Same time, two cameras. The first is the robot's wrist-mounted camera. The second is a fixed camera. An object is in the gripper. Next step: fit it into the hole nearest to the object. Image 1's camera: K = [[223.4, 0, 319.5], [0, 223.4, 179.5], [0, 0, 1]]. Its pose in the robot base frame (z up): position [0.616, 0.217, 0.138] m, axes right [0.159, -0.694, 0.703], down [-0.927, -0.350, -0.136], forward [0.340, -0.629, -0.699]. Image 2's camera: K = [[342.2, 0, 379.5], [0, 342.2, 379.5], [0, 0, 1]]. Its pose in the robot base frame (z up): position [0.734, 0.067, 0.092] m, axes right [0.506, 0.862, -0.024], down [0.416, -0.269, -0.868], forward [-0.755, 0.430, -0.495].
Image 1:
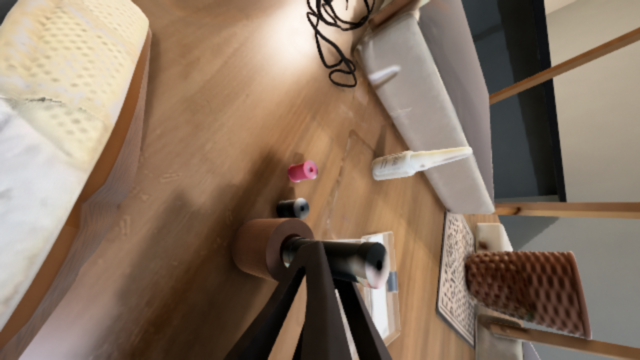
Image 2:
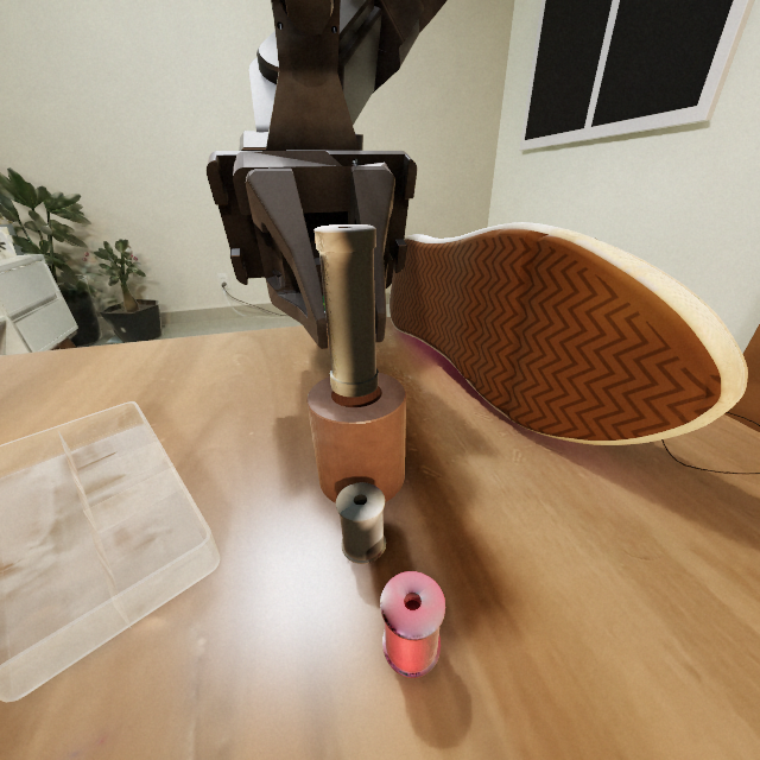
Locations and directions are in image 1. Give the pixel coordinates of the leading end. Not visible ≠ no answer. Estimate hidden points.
[295, 253]
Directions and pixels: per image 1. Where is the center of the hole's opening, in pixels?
[293, 250]
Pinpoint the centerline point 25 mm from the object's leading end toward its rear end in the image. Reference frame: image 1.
[322, 257]
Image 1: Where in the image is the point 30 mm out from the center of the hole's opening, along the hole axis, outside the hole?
[325, 254]
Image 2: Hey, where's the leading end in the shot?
[355, 385]
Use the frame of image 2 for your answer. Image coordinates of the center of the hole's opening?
[356, 393]
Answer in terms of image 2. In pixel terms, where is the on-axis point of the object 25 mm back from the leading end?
[351, 330]
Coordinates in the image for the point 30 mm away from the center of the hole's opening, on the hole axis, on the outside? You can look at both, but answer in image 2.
[352, 326]
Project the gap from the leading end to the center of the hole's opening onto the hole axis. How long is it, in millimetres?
2.8 mm
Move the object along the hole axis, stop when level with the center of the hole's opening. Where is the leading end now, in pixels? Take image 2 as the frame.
[355, 391]
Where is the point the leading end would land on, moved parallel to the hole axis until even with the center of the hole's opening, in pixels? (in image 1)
[292, 252]
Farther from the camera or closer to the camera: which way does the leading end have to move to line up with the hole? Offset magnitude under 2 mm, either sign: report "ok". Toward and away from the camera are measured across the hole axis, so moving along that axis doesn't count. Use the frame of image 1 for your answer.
ok
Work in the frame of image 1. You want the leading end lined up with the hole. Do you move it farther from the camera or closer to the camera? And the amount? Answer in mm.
0.3 mm farther
